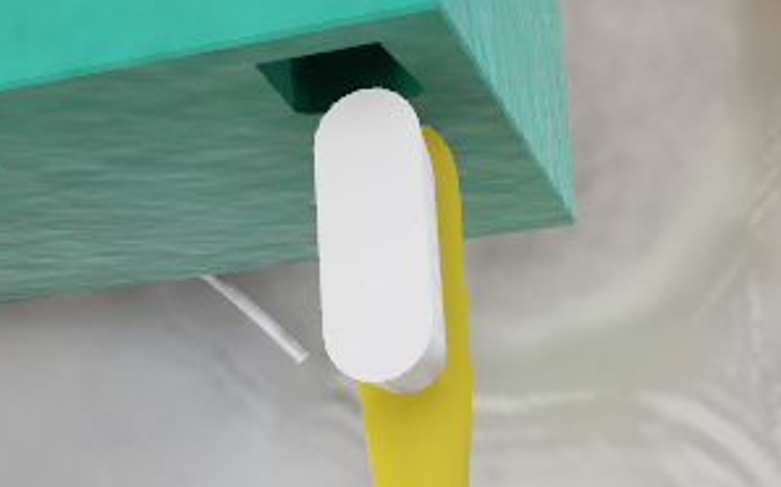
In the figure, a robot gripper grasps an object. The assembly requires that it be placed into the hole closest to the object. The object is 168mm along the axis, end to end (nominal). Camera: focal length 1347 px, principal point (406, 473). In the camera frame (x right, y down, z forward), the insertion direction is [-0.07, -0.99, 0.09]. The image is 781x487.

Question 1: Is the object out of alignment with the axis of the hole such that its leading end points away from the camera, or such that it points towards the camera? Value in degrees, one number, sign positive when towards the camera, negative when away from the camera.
-7
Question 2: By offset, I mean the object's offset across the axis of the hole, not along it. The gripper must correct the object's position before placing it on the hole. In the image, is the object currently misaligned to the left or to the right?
To the right
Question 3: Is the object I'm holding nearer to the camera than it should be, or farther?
It's farther than it should be.
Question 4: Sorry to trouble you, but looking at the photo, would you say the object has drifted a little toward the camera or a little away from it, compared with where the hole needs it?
away
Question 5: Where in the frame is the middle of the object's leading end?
(383, 112)
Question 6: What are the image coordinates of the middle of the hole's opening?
(342, 82)
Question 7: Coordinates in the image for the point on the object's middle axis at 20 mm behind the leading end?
(395, 298)
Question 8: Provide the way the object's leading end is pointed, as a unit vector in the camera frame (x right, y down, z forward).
[-0.06, -0.98, 0.21]
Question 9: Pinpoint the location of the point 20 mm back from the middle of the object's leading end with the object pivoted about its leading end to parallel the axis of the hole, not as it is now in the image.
(397, 305)
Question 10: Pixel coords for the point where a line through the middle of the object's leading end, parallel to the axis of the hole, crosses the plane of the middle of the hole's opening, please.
(382, 86)
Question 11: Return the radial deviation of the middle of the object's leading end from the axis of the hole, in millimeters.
4.2
